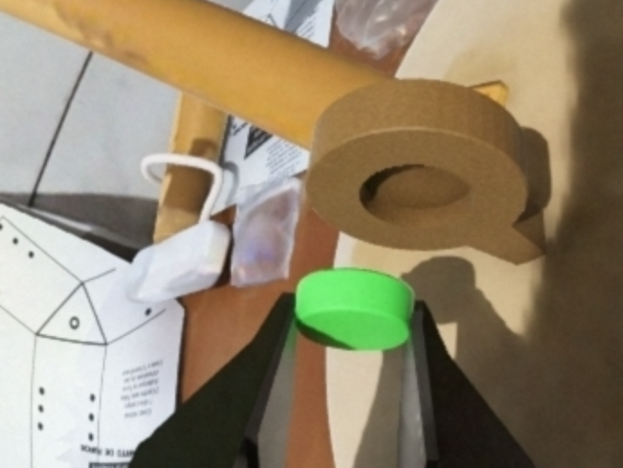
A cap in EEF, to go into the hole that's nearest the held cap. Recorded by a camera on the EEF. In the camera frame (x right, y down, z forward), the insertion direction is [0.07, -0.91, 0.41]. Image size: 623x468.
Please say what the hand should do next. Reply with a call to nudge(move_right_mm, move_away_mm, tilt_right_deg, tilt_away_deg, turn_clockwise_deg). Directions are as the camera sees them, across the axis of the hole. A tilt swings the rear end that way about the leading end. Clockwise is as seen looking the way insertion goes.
nudge(15.7, -3.3, 0, -1, 0)
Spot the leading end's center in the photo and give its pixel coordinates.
(355, 293)
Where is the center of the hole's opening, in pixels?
(416, 198)
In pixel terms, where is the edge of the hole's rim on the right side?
(473, 202)
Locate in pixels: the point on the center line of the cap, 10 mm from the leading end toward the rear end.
(353, 326)
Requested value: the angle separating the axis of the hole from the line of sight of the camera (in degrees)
57
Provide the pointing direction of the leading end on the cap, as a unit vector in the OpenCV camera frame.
[0.06, -0.92, 0.39]
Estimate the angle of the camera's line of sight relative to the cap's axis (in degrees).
66
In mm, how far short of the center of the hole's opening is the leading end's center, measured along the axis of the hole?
31 mm
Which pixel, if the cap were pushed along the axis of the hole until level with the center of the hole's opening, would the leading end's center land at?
(363, 200)
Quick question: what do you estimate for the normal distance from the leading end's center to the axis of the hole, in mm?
16
